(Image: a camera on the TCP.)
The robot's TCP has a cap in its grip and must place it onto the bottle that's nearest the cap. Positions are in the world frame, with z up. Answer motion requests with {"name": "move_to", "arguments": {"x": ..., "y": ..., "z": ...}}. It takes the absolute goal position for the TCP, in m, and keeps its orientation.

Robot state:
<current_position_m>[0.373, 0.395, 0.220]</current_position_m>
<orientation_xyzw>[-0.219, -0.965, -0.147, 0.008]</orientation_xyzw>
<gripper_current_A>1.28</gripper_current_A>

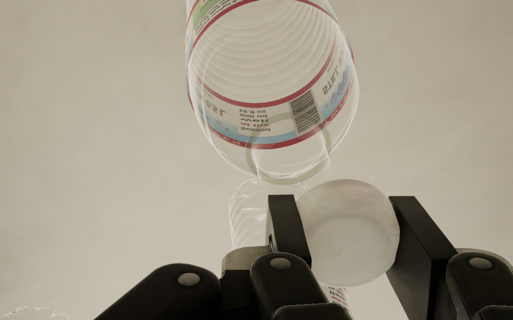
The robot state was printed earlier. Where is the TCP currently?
[0.373, 0.395, 0.220]

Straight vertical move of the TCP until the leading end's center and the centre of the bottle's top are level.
{"name": "move_to", "arguments": {"x": 0.373, "y": 0.395, "z": 0.192}}

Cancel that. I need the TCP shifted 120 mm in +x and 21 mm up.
{"name": "move_to", "arguments": {"x": 0.493, "y": 0.395, "z": 0.241}}
